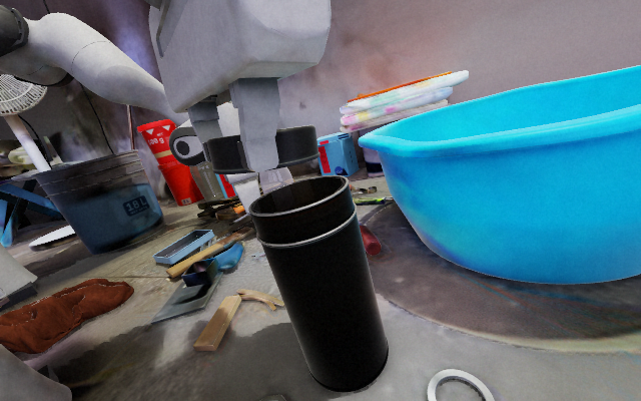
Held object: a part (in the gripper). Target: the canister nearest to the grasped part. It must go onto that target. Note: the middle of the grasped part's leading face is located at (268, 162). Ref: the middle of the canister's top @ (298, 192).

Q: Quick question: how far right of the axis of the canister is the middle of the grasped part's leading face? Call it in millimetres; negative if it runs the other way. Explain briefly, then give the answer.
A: Leading end at (268, 162), canister at (298, 192)
Gap along the axis ≈ 26.6 mm
Pushed straight on, it lands at (278, 193)
Its miss has a component of 19.2 px left
Scale that way ≈ 1.25 px/mm
Offset = 19.2 / 1.25 = 15.4 mm
Answer: -15.4
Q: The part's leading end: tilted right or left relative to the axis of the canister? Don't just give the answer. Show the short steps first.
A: Leading end at (268, 162)
10 mm back along its center line: (265, 149)
If it were straight, that would be at (264, 150)
The difference has a component of 1.7 px right
At about 1.3 px/mm, that's 1.7 / 1.3 = 1.3 mm
Its top leans asin(1.3 / 10) = 7° that way, so its leading end points left
Answer: left
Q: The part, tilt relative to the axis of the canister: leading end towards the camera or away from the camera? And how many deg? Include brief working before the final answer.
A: If it were straight, the part would be seen about 83° from end-on
It's seen about 83° from end-on
Its top leans 83 - 83 = 0°
Answer: 0°
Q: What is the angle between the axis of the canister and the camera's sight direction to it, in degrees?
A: 75°
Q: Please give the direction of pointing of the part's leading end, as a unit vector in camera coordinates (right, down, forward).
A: [0.13, 0.95, 0.29]
